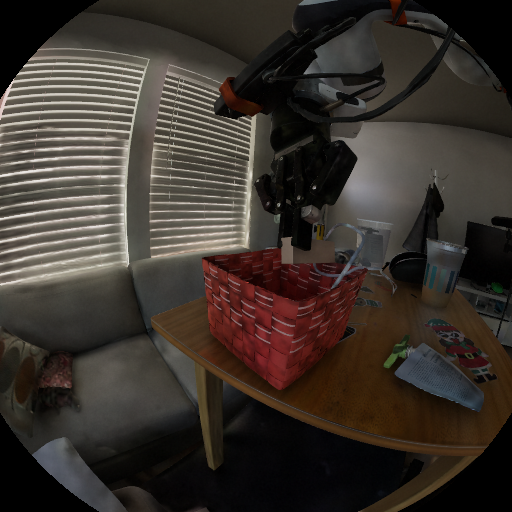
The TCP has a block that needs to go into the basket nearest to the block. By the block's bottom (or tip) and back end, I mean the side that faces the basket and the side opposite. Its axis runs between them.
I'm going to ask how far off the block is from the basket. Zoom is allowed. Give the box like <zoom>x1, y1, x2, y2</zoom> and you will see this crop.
<zoom>120, 110, 410, 400</zoom>
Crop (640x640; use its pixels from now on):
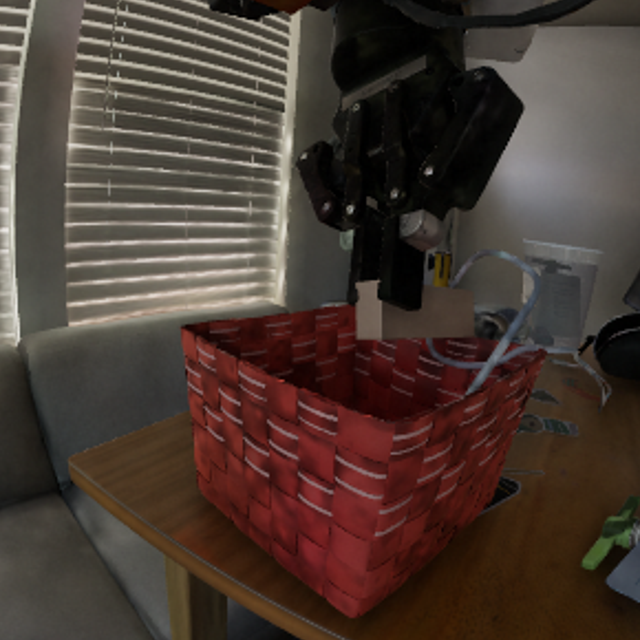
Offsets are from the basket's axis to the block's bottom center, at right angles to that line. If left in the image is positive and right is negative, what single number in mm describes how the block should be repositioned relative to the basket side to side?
+24.6 mm
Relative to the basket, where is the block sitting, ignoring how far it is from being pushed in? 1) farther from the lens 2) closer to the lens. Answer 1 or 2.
1
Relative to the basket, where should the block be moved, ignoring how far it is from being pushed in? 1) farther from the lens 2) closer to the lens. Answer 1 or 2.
2
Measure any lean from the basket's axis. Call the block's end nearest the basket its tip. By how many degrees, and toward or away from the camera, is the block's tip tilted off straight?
13 degrees, toward the camera.
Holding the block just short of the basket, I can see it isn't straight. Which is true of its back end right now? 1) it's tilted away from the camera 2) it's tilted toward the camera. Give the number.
1
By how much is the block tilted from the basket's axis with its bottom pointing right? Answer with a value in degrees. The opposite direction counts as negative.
6
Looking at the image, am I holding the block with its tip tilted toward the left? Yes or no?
No
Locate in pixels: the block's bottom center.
[422, 338]
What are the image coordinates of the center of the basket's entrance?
[367, 356]
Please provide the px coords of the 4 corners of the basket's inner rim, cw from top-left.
[180, 341], [358, 315], [544, 367], [386, 451]
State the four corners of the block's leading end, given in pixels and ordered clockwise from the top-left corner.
[355, 339], [451, 337], [474, 337], [381, 339]
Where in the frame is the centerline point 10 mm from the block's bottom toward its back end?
[421, 317]
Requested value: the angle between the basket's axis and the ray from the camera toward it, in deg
73
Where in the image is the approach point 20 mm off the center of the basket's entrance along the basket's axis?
[371, 313]
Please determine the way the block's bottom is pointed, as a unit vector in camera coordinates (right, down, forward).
[0.00, 1.00, -0.02]
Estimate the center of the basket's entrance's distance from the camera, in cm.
21.0 cm
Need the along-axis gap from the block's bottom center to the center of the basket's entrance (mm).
8.3
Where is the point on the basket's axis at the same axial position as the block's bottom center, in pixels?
[368, 339]
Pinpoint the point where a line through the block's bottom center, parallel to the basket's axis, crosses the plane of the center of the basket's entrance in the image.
[419, 354]
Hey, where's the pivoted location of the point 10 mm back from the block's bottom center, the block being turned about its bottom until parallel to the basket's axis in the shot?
[424, 317]
